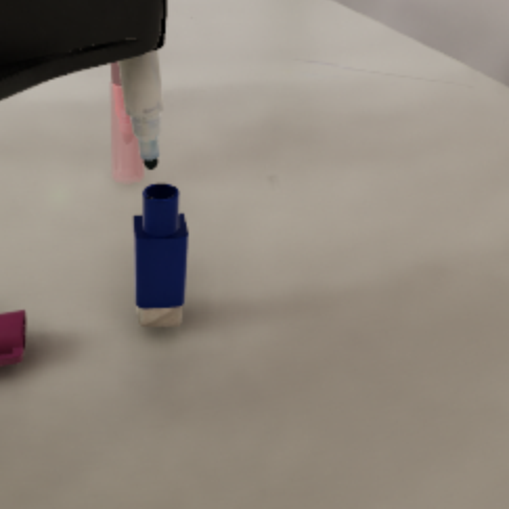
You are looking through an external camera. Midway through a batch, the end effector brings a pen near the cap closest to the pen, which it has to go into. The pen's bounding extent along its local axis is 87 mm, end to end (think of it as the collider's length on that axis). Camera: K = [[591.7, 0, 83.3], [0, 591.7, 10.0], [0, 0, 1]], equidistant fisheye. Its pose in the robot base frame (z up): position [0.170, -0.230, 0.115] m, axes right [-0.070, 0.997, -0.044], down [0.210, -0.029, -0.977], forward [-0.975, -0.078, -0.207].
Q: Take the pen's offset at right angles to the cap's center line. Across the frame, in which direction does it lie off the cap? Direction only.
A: left

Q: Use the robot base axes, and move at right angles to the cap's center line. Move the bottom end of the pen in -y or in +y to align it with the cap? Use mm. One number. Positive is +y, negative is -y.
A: 2.1

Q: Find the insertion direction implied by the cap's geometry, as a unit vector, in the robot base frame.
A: [0.00, 0.00, -1.00]

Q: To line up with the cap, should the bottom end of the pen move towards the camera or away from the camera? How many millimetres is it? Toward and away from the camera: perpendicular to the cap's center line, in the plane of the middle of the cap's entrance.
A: 2.3 mm towards

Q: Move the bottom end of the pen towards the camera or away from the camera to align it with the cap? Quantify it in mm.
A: 2.3 mm towards

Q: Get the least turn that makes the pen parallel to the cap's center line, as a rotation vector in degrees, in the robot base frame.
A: [-6, 0, 0]

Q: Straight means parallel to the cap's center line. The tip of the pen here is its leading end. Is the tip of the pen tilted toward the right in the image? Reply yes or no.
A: yes
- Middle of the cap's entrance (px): (160, 191)
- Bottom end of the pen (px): (151, 168)
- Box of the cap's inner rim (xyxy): [146, 184, 176, 199]
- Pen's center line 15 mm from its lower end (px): (145, 112)
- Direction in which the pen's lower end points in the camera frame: [0.14, 0.97, 0.19]
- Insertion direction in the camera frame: [0.04, 0.98, 0.21]
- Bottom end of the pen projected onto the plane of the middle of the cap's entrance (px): (151, 187)
